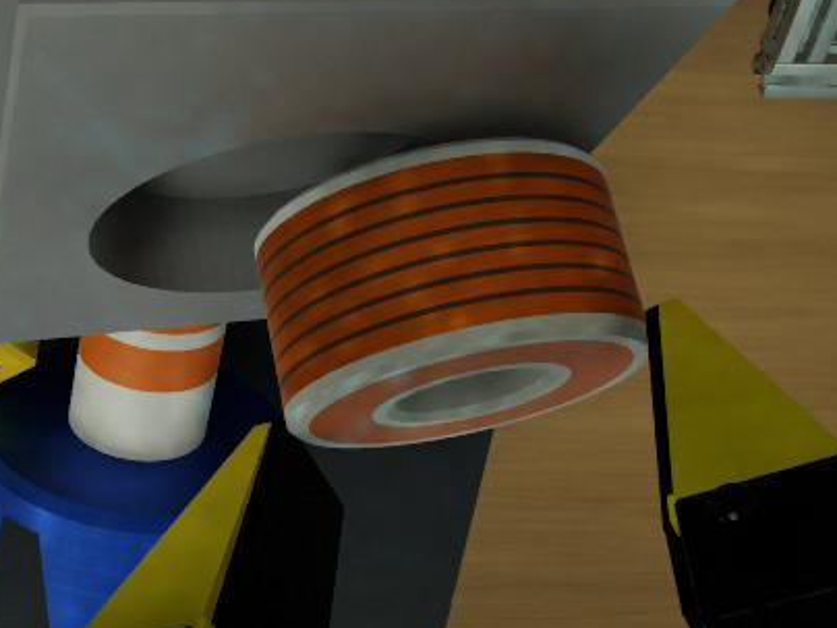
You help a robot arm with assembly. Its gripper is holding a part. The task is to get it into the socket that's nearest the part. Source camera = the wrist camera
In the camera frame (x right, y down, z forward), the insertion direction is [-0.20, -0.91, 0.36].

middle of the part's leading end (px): (429, 214)
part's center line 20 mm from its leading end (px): (465, 368)
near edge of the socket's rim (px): (260, 142)
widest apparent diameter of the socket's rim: 395 px
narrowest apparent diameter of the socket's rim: 146 px
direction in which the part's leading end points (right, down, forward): [-0.20, -0.91, 0.36]
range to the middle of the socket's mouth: 17.3 cm
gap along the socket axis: 2 mm
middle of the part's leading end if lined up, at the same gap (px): (289, 233)
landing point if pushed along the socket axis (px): (426, 202)
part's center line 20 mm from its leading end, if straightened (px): (463, 368)

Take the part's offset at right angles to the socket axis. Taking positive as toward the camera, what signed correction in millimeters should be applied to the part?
+3 mm

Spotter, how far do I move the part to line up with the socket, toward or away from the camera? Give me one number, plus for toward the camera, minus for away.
+3 mm

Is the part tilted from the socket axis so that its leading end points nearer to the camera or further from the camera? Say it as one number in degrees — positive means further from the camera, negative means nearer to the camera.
0

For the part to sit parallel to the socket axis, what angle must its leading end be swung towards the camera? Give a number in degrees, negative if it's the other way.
0

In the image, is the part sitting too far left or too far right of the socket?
Right

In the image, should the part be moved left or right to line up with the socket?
Left
